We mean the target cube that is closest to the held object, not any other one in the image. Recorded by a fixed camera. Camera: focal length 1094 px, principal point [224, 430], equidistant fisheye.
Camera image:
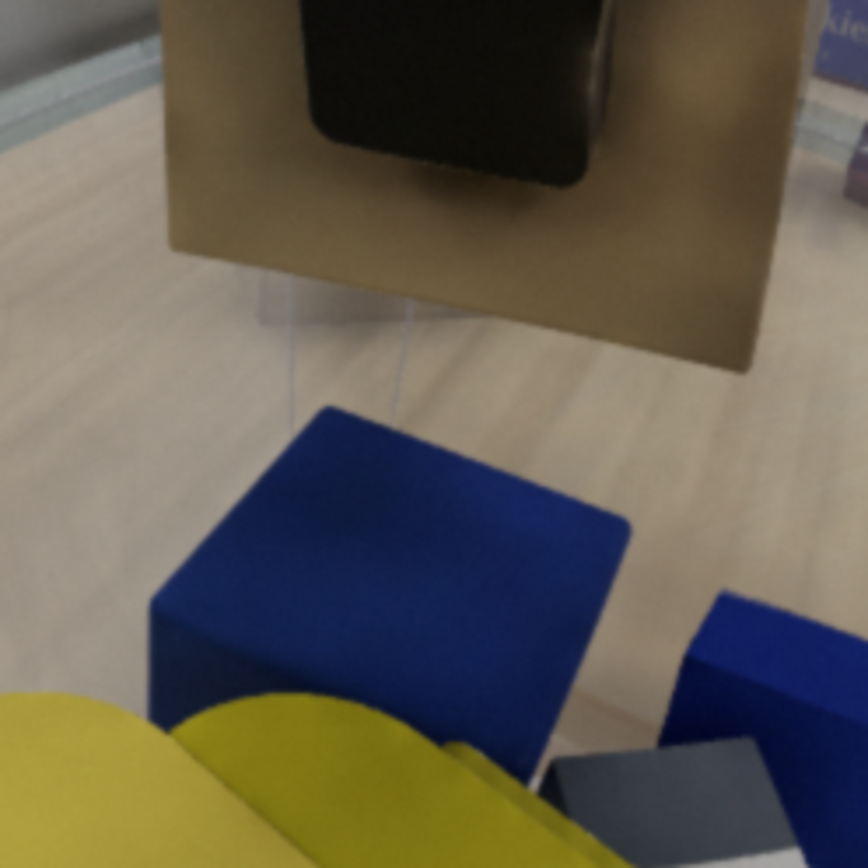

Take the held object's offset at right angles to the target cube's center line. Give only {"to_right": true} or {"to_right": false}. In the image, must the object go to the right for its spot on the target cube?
{"to_right": false}
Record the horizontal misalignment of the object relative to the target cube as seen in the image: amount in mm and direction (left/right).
2.4 mm right
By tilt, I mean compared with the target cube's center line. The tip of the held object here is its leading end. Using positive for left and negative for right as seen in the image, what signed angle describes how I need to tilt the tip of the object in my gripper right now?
8°
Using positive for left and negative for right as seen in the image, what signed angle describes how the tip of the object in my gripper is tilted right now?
-8°
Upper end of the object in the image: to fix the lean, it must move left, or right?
right
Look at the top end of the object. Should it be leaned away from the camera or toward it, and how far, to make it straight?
Toward the camera, 6 degrees
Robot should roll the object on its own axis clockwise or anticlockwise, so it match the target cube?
anticlockwise
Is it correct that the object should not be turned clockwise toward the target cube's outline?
Yes
